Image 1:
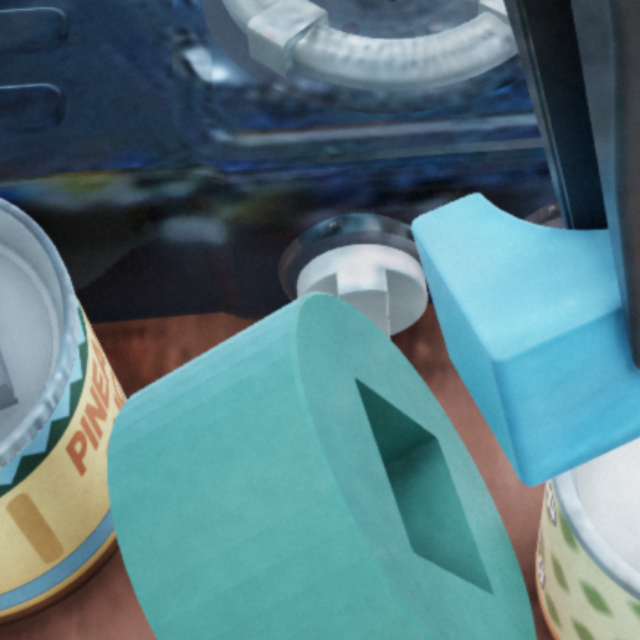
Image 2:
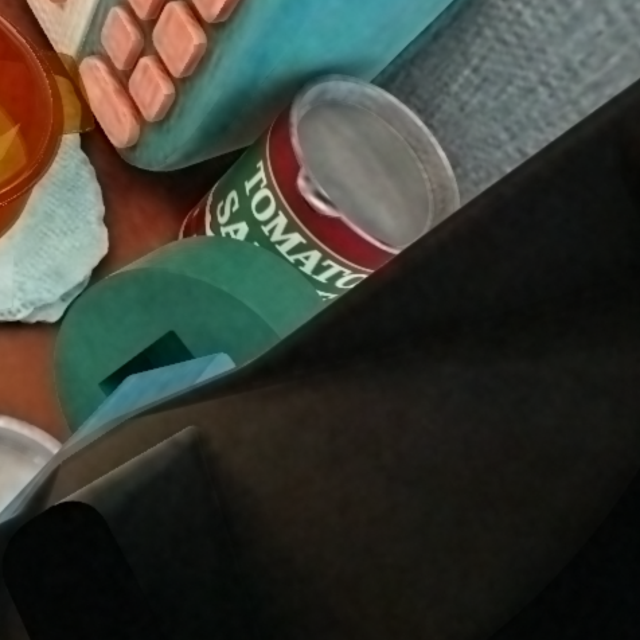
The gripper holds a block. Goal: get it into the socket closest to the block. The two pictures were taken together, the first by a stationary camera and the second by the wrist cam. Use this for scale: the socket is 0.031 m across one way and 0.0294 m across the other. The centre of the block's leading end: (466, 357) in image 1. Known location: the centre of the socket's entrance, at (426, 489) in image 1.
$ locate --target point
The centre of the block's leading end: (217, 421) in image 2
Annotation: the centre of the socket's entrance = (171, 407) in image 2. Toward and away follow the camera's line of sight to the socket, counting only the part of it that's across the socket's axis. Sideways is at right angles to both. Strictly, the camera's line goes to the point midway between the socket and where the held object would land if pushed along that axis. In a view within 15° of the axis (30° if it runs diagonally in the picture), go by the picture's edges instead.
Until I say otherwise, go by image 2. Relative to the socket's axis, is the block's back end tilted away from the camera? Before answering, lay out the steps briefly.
If it were straight, the block would be seen about 38° from end-on
It's seen about 58° from end-on
Its back end leans 58 - 38 = 20° away from the camera, so its leading end points towards the camera
Final answer: Yes

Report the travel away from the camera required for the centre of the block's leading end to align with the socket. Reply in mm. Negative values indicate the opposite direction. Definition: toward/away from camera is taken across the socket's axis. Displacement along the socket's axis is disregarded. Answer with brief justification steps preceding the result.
Image 2: leading end at (217, 421), socket at (171, 407)
Image 1: leading end at (466, 357), socket at (426, 489)
Let g be the gap along the axis, d the offset away from image 2's camera, and s the offset to the right in image 2
s ≈ 9.6 mm
In image 2 it looks -4.1 mm out along the axis: 0.64 g + 0.77 d - 0.04 s = -4.1
In image 1 it looks 13.5 mm out along the axis: 0.96 g + 0.28 d + 0.06 s = 13.5
Solving: g = 19.6 mm, d = -21.1 mm
Final answer: +21.1

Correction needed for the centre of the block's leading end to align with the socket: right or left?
Left

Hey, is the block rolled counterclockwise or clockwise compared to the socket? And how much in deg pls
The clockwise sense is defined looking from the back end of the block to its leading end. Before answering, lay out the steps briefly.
Across its leading end, its midline runs from (173, 361) to (260, 478)
Matched to the socket, that would run from (165, 364) to (269, 477)
So it's rolled about 10° clockwise
Final answer: 10° clockwise

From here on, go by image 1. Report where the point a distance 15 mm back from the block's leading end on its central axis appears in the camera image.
(562, 314)

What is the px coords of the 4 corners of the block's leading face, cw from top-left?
(405, 219), (492, 362), (526, 492), (446, 353)

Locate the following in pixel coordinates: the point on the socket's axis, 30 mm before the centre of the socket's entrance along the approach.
(593, 400)

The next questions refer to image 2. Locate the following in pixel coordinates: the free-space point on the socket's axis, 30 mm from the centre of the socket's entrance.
(107, 480)

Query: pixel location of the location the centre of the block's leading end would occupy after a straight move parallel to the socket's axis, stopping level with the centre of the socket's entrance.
(249, 376)

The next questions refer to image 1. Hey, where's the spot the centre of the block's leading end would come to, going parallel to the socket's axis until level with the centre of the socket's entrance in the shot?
(347, 423)

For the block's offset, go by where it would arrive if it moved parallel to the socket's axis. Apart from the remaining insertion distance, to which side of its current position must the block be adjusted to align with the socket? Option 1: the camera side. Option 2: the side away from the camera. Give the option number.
2

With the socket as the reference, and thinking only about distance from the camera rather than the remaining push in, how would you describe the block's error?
Closer to the camera than the target
